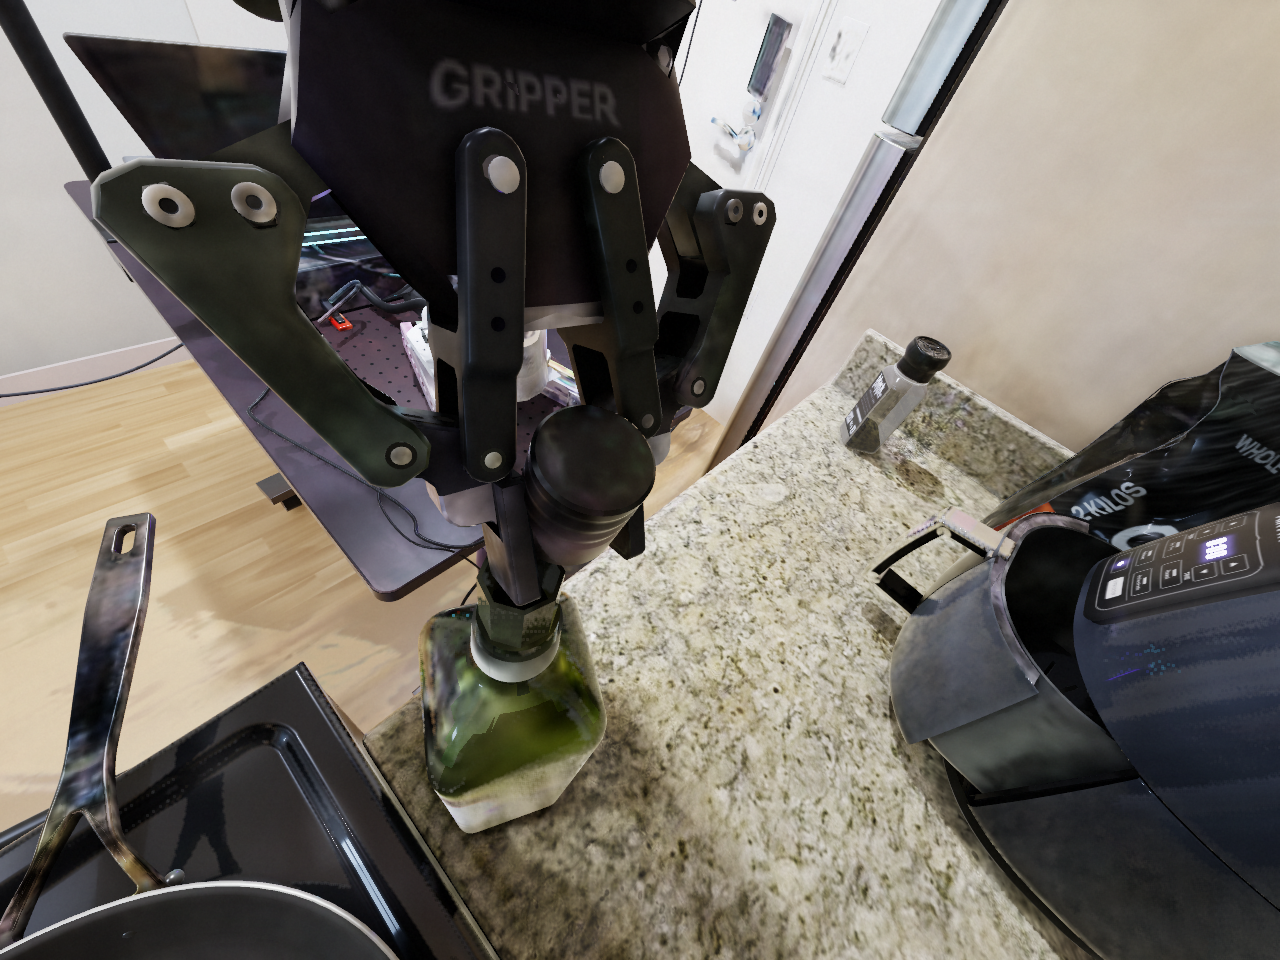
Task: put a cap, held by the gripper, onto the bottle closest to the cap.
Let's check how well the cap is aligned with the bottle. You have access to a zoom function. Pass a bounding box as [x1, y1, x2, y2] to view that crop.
[400, 370, 690, 660]
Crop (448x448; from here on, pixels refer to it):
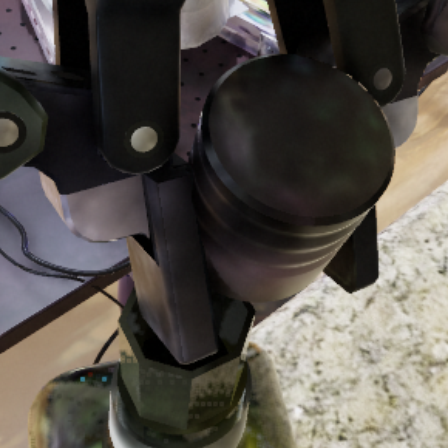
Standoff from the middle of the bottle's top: 14.8 mm
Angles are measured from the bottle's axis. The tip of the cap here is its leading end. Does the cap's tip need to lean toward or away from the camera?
It needs to lean toward the camera.
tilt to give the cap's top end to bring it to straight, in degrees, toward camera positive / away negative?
-9°
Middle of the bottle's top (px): (188, 316)
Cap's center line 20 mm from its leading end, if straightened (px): (267, 157)
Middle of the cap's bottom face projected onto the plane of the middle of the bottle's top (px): (247, 266)
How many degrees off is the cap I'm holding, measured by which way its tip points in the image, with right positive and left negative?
-7°
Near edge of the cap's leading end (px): (244, 301)
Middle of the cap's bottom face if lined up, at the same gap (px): (191, 276)
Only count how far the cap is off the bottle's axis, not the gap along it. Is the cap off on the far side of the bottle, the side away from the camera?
Yes
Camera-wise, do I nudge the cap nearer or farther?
nearer
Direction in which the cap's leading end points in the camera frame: [-0.34, 0.48, 0.81]
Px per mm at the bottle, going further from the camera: 4.7
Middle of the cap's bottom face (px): (254, 224)
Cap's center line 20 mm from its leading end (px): (280, 175)
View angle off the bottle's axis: 28 degrees
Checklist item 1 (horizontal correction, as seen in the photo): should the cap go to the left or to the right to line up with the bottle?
Left
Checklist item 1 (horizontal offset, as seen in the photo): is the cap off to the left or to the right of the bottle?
Right
